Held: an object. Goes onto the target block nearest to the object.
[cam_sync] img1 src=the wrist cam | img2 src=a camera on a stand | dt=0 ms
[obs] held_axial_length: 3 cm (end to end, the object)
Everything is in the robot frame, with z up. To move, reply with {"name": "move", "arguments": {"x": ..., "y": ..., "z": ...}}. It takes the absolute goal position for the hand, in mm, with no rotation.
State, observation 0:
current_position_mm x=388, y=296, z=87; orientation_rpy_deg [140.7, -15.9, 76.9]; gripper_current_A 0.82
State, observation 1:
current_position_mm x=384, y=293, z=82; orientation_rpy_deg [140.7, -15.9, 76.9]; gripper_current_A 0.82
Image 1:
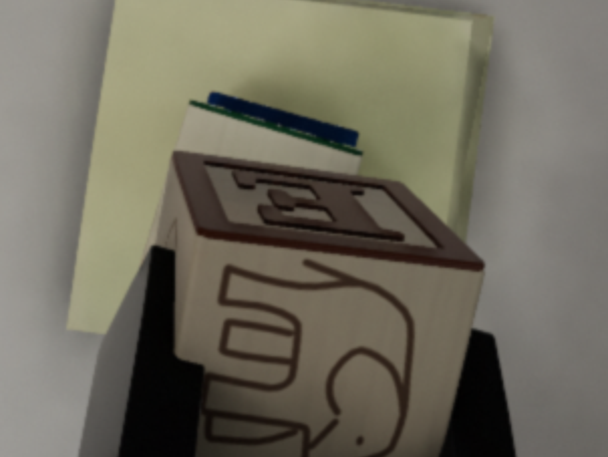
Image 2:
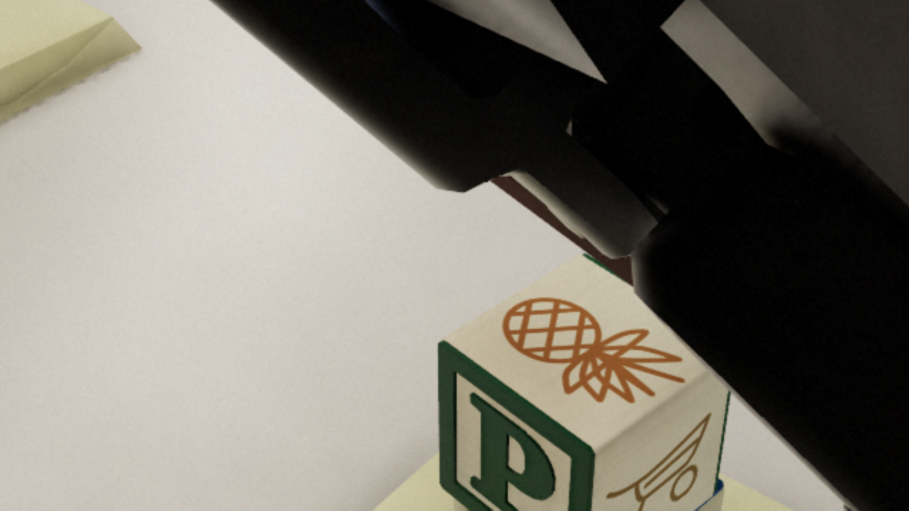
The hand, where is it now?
x=384, y=293, z=82
